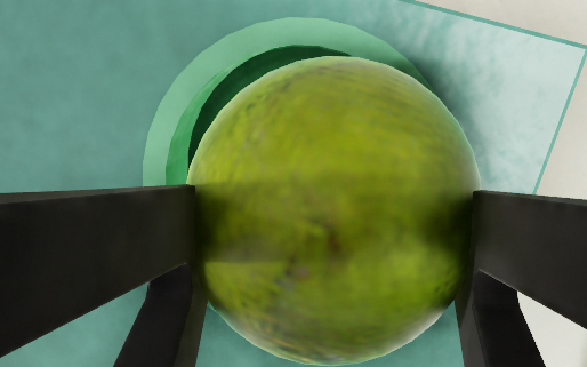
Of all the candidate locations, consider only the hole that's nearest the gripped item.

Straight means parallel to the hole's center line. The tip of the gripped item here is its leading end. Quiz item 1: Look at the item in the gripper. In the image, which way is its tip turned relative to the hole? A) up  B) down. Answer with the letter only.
B

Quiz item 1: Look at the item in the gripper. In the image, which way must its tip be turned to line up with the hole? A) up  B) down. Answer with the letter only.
A

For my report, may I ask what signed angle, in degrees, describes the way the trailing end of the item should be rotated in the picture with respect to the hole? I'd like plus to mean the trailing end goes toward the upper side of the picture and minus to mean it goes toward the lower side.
-3°

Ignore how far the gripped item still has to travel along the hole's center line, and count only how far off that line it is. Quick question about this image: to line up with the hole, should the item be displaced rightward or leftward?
It should be displaced leftward.

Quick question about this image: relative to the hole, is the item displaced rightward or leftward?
It's displaced rightward.

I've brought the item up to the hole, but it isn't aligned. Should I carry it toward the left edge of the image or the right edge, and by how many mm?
The left edge, 6.3 mm

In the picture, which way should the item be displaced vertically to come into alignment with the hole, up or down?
Up

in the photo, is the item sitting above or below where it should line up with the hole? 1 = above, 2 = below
2

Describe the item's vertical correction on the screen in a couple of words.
Move it up
